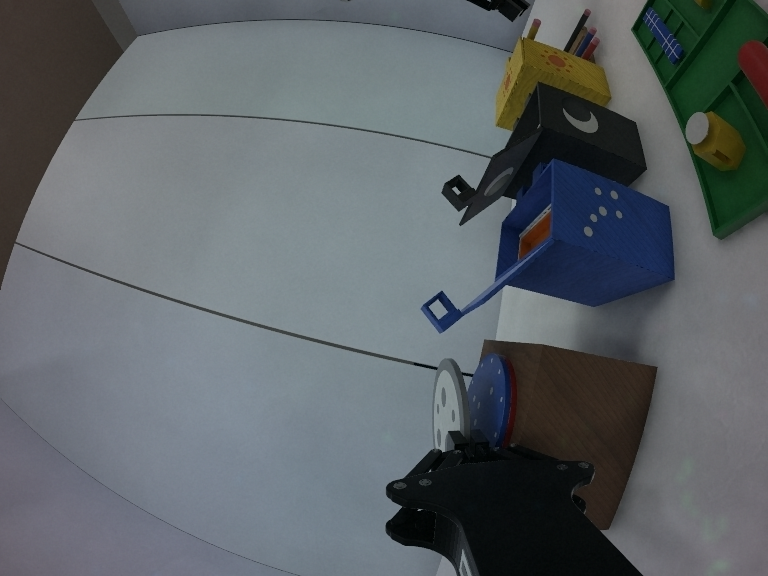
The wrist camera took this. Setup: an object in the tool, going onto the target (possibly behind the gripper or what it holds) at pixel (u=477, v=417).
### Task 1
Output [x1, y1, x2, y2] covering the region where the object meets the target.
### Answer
[340, 210, 650, 520]
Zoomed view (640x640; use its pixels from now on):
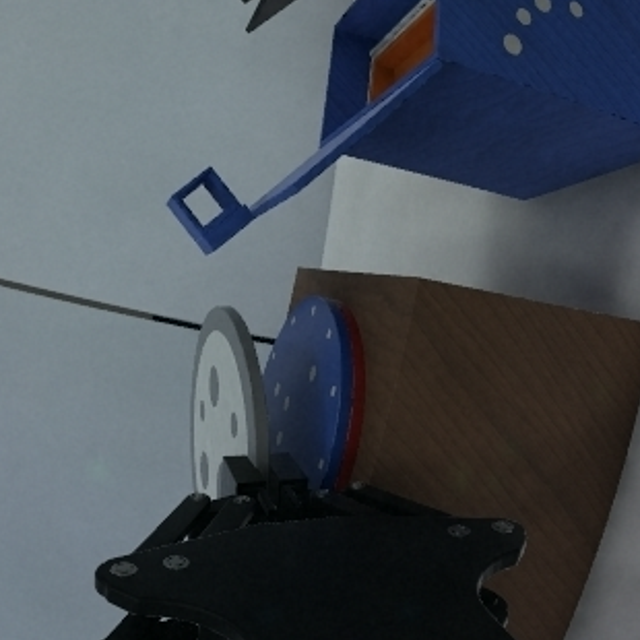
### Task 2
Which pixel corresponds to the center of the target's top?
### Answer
(284, 429)
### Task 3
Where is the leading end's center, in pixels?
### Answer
(228, 444)
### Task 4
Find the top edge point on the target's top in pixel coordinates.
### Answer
(307, 296)
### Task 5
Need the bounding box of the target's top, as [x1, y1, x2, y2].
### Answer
[241, 296, 340, 564]
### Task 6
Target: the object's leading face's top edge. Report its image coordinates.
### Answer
(224, 307)
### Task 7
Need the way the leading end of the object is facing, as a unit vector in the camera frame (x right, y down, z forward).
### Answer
[1.00, 0.01, 0.05]
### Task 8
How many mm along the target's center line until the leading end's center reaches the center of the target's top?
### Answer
18.0 mm
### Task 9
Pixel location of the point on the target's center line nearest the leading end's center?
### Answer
(233, 420)
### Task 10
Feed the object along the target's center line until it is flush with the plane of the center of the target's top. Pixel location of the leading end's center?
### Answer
(280, 452)
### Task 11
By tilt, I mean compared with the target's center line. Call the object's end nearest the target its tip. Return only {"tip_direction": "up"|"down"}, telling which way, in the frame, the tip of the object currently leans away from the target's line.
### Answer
{"tip_direction": "up"}
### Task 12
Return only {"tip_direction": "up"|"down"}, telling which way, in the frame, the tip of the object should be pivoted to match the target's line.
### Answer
{"tip_direction": "down"}
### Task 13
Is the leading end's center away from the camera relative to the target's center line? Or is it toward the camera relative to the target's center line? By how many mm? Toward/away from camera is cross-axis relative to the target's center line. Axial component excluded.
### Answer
Unclear from this view: probably between 2.0 mm toward and 8.0 mm away. I'd look again from closer, or from another side.
